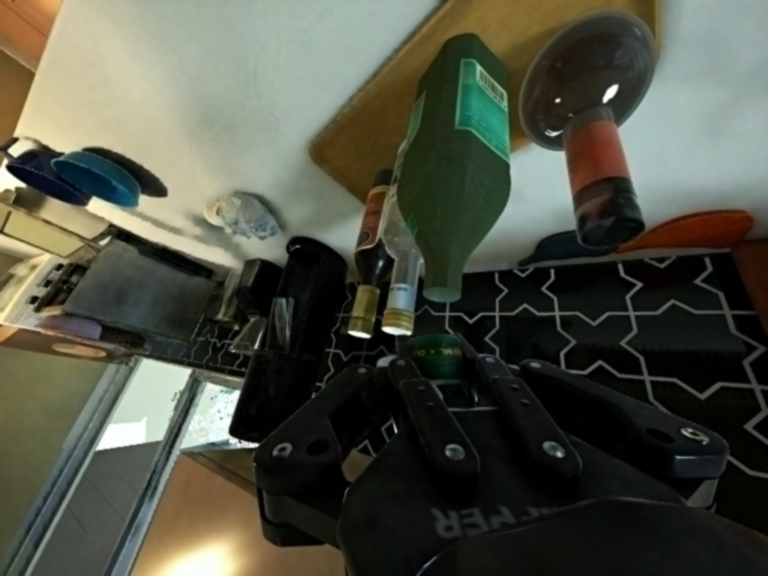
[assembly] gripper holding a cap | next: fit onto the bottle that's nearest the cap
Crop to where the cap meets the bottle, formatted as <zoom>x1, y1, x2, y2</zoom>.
<zoom>330, 220, 530, 420</zoom>
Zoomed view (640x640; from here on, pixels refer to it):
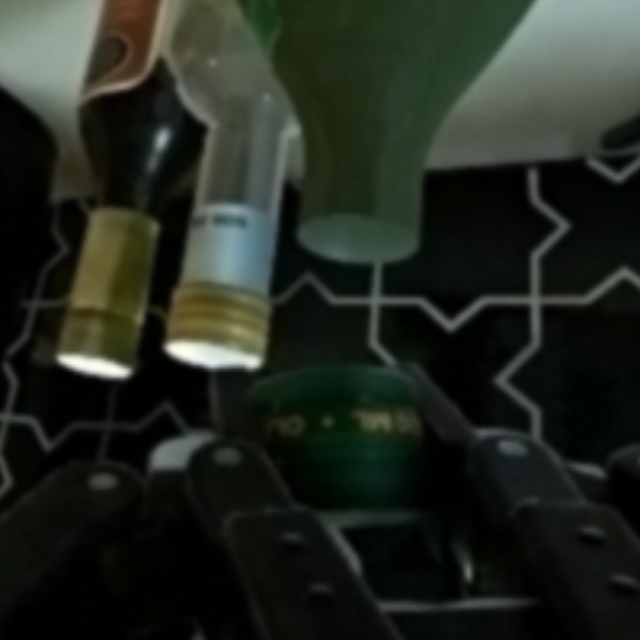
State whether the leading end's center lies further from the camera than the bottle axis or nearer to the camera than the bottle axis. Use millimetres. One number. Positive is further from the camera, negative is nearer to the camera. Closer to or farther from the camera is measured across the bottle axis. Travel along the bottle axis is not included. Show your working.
Leading end at (328, 386), bottle at (356, 240)
Gap along the axis ≈ 33.7 mm
Pushed straight on, it lands at (344, 221)
Its miss has a component of 18.3 px nearer to the camera
Scale that way ≈ 1.96 px/mm
Offset = 18.3 / 1.96 = 9.3 mm
Answer: -9.3
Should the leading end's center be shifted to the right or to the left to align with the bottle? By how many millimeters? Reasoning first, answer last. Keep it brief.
Leading end at (328, 386), bottle at (356, 240)
Gap along the axis ≈ 33.7 mm
Pushed straight on, it lands at (344, 221)
Its miss has a component of 14.3 px to the left
Scale that way ≈ 4.99 px/mm
Offset = 14.3 / 4.99 = 2.9 mm
Answer: 2.9 mm right
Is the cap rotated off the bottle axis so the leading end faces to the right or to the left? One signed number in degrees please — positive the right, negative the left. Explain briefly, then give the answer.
Leading end at (328, 386)
20 mm back along its center line: (340, 501)
If it were straight, that would be at (317, 499)
The difference has a component of 23.2 px to the right
At about 5.89 px/mm, that's 23.2 / 5.89 = 3.9 mm
Its back end leans asin(3.9 / 20) = 11° that way, so its leading end points to the left
Answer: -11
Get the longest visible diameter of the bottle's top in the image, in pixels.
124
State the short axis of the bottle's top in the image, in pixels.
47
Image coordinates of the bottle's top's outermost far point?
(354, 262)
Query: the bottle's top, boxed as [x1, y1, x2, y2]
[296, 214, 420, 263]
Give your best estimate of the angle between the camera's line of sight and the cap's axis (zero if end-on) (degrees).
77
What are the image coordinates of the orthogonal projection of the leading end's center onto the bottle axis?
(342, 399)
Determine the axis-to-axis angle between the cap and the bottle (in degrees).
11
